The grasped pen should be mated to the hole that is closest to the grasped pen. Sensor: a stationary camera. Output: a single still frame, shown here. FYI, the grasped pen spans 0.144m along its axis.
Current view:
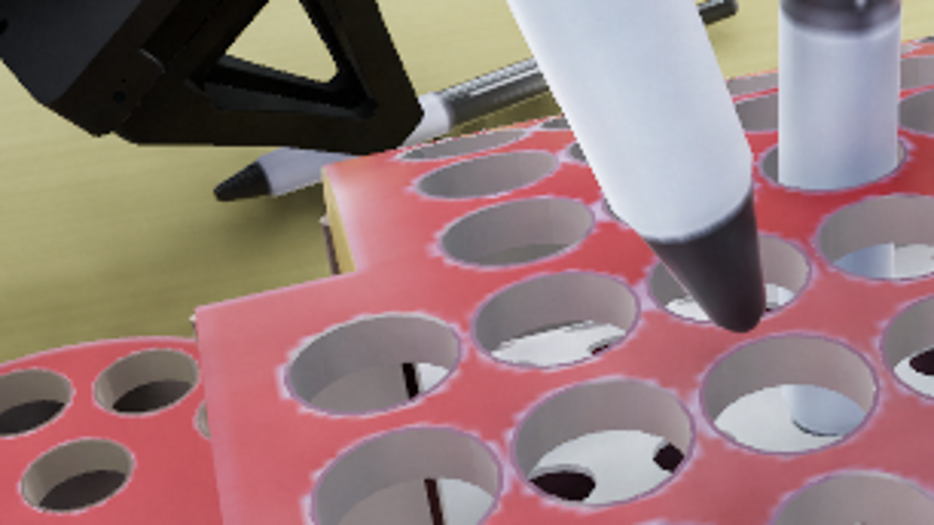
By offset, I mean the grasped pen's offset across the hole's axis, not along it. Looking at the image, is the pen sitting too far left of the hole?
Yes

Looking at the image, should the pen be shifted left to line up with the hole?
No

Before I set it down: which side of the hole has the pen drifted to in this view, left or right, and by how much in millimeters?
Left, 3 millimeters

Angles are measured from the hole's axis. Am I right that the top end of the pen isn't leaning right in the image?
Yes

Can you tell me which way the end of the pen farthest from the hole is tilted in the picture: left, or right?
Left

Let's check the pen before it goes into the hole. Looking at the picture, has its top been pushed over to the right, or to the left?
Left

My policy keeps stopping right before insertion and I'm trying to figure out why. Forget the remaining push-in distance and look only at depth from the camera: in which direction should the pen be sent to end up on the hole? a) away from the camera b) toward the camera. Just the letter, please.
a
